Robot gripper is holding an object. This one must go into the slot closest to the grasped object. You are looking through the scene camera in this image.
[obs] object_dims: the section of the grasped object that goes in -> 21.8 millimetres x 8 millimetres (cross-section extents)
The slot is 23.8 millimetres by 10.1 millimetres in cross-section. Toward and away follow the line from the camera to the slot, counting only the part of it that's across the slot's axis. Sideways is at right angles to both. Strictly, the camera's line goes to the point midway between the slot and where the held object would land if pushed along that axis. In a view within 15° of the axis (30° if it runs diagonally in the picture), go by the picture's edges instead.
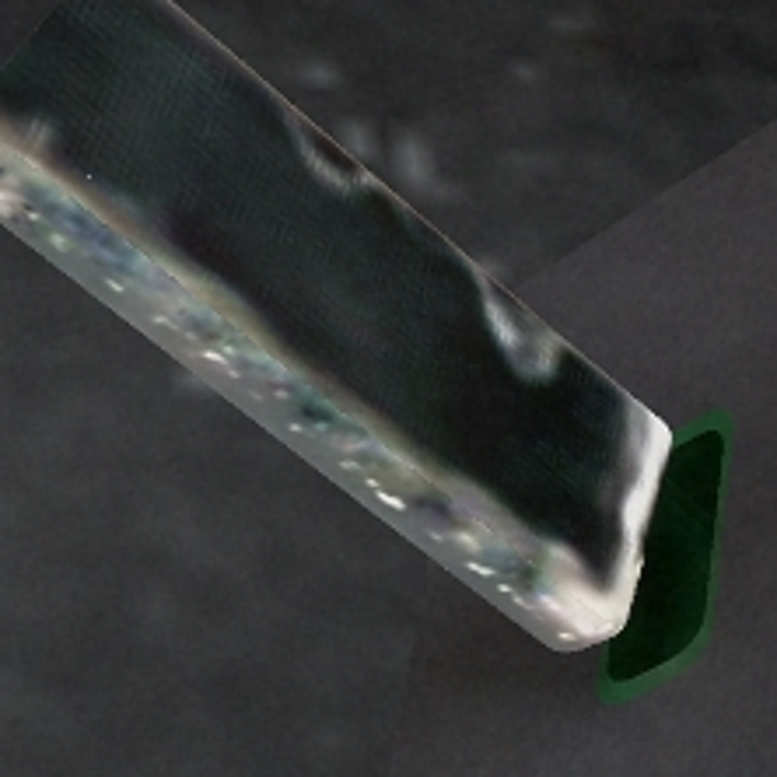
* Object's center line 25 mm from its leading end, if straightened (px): (407, 369)
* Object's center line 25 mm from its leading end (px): (404, 368)
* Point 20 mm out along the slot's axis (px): (492, 411)
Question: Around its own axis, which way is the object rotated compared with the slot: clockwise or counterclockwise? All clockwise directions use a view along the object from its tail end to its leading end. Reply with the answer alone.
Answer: Clockwise
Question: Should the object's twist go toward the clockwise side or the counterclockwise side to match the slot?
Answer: counterclockwise
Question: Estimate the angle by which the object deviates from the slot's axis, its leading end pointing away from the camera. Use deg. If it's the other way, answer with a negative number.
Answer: -1
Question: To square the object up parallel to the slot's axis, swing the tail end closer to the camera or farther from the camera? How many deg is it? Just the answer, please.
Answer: 1° closer
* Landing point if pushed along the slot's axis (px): (646, 564)
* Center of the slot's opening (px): (665, 553)
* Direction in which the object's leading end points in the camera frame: [0.74, 0.48, 0.46]
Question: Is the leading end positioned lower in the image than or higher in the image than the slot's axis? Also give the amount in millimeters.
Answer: 1.6 mm lower
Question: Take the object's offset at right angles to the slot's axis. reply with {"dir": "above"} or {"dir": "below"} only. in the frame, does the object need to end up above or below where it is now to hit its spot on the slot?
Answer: {"dir": "above"}
